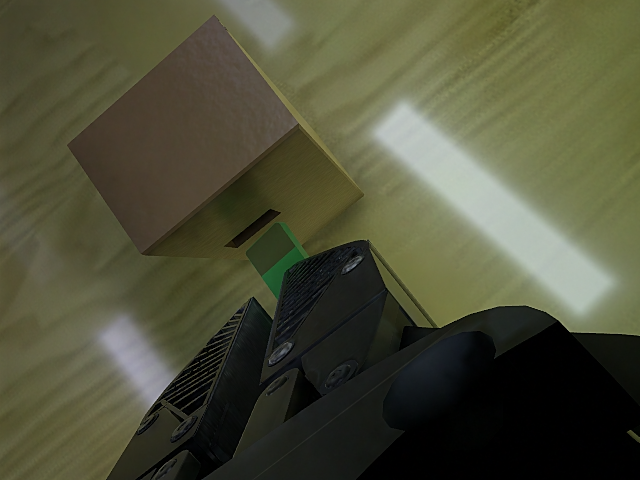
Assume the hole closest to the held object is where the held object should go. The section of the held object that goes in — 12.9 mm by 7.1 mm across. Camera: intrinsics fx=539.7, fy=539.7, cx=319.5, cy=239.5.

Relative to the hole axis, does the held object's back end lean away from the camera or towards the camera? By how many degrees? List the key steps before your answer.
If it were straight, the held object would be seen about 76° from end-on
It's seen about 83° from end-on
Its back end leans 83 - 76 = 7° away from the camera, so its leading end points towards the camera
So: Away, 7°
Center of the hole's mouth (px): (253, 229)
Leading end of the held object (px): (263, 233)
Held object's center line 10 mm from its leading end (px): (284, 262)
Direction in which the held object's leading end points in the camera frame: [-0.58, -0.81, 0.06]
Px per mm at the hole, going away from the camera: 0.9
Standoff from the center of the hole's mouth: 2.8 mm
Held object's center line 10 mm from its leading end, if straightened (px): (284, 261)
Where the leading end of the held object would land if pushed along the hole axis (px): (257, 225)
